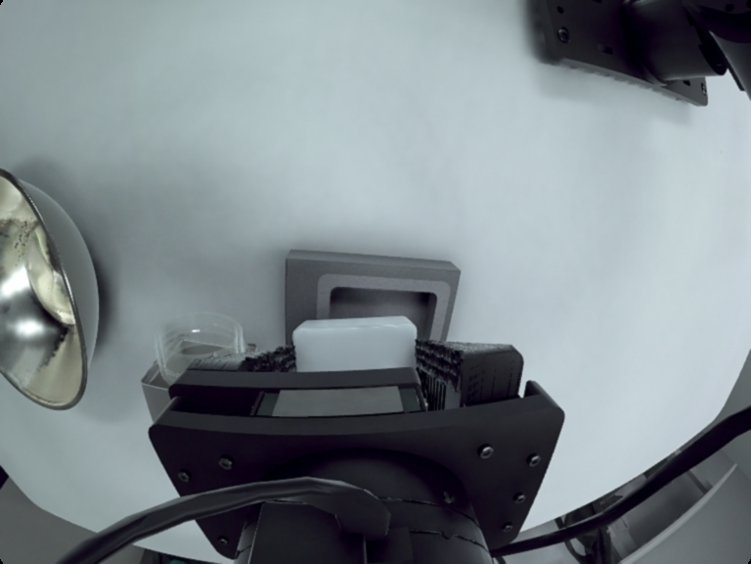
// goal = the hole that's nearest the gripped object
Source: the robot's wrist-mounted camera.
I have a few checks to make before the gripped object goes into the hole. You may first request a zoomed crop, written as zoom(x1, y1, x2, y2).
zoom(210, 190, 500, 480)
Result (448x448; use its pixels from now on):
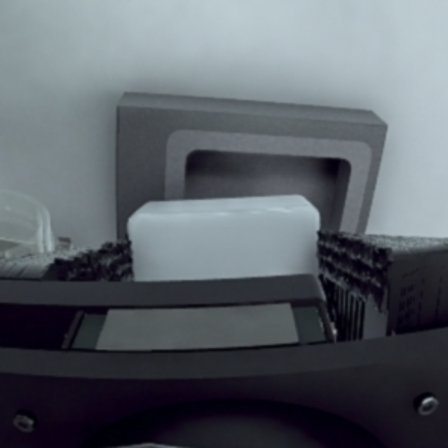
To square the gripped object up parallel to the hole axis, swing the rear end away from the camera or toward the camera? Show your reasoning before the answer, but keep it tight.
If it were straight, the gripped object would be seen about 36° from end-on
It's seen about 17° from end-on
Its rear end leans 36 - 17 = 19° toward the camera, so its leading end points away from the camera
So: Away
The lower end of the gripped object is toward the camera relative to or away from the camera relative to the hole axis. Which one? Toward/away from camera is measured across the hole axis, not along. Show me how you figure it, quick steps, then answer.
Leading end at [228, 280], hole at [262, 228]
Gap along the axis ≈ 14.5 mm
Pushed straight in, it lands at [225, 257]
Its miss has a component of 23.2 px away from the camera
Scale that way ≈ 2.23 px/mm
Offset = 23.2 / 2.23 = 10.4 mm
So: Away
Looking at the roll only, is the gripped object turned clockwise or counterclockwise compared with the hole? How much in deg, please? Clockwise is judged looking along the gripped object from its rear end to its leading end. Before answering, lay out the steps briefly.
Across its leading end, its midline runs from [146, 282] to [310, 274]
Matched to the hole, that would run from [145, 272] to [310, 284]
So it's rolled about 7° counterclockwise
So: 7 degrees counterclockwise
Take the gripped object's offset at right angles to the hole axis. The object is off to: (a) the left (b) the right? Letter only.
a
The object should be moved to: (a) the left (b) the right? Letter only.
b
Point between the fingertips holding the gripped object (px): [225, 252]
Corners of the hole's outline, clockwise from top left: [186, 148], [353, 158], [326, 292], [179, 289]
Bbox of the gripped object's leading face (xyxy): [139, 193, 312, 356]
